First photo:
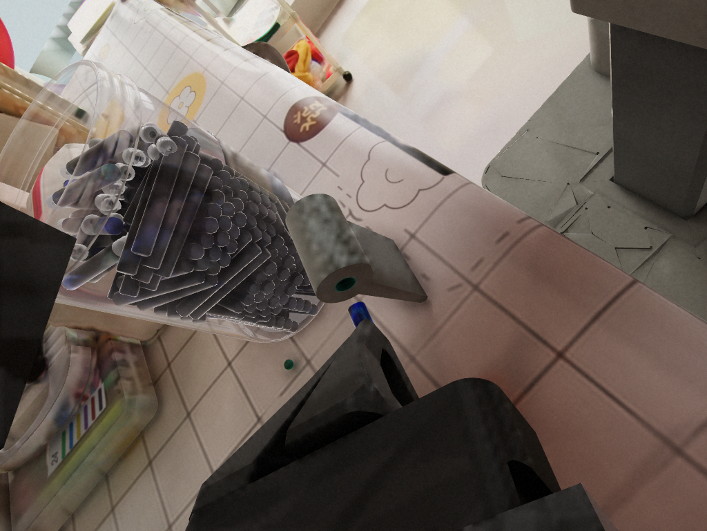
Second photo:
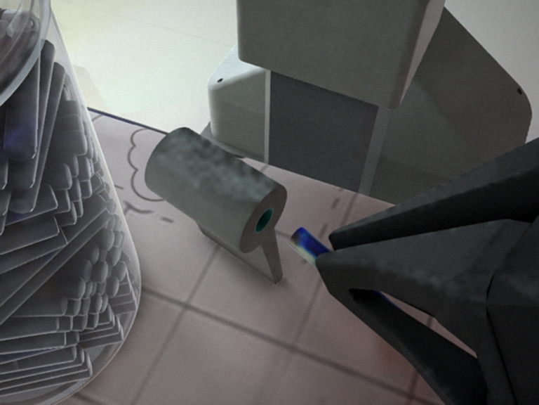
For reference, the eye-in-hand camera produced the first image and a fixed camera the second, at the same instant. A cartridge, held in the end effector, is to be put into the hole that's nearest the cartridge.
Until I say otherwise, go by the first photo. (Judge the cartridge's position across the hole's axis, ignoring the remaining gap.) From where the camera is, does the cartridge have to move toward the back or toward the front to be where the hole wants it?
back

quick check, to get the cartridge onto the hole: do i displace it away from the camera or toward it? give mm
away from the camera, 2.0 mm

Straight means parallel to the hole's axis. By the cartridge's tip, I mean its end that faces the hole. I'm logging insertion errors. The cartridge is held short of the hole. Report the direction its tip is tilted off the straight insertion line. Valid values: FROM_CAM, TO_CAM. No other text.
TO_CAM
